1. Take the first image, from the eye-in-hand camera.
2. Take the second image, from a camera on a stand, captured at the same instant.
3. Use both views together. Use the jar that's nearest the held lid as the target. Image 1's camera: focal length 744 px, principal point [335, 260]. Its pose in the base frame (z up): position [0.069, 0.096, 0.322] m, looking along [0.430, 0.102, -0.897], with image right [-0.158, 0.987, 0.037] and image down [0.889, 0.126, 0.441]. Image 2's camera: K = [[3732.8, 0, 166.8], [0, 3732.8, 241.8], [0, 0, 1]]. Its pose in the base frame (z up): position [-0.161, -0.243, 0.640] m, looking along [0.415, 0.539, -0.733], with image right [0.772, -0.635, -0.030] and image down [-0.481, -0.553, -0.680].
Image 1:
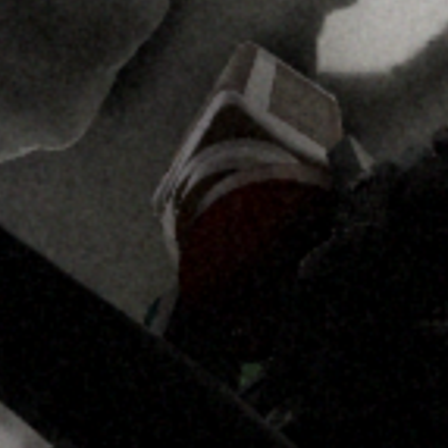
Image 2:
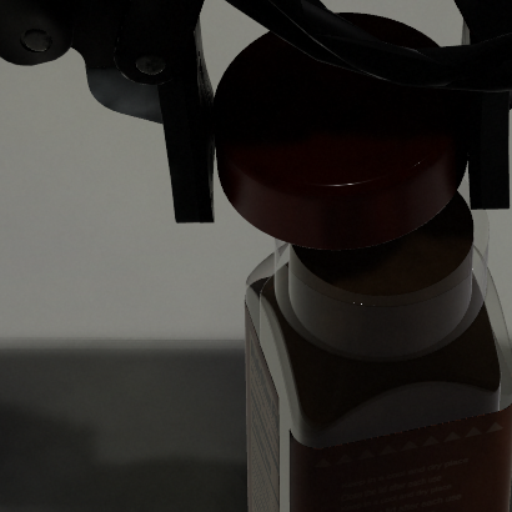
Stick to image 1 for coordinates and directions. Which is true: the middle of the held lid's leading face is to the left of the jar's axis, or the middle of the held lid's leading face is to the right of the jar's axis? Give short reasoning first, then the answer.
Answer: Leading end at [280, 254], jar at [241, 232]
Gap along the axis ≈ 10.7 mm
Pushed straight on, it lands at [281, 235]
Its miss has a component of 40.6 px to the right
Scale that way ≈ 4.11 px/mm
Offset = 40.6 / 4.11 = 9.9 mm
Answer: right
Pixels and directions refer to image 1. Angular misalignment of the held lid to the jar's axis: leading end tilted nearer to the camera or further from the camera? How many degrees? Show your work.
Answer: Leading end at [280, 254]
10 mm back along its center line: [279, 271]
If it were straight, that would be at [279, 273]
The difference has a component of 2.8 px nearer to the camera
At about 4.05 px/mm, that's 2.8 / 4.05 = 0.7 mm
Its back end leans asin(0.7 / 10) = 4° that way, so its leading end points further from the camera
Answer: further, 4°
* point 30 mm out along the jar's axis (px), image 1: [230, 291]
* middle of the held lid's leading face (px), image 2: [342, 156]
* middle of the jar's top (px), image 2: [381, 226]
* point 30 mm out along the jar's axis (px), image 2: [384, 107]
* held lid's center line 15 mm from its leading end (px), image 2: [337, 99]
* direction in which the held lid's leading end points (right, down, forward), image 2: [0.09, 0.65, 0.76]
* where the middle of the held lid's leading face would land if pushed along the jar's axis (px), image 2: [342, 198]
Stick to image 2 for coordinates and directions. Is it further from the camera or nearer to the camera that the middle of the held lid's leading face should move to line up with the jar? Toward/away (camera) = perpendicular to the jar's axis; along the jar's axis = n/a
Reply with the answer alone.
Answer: nearer
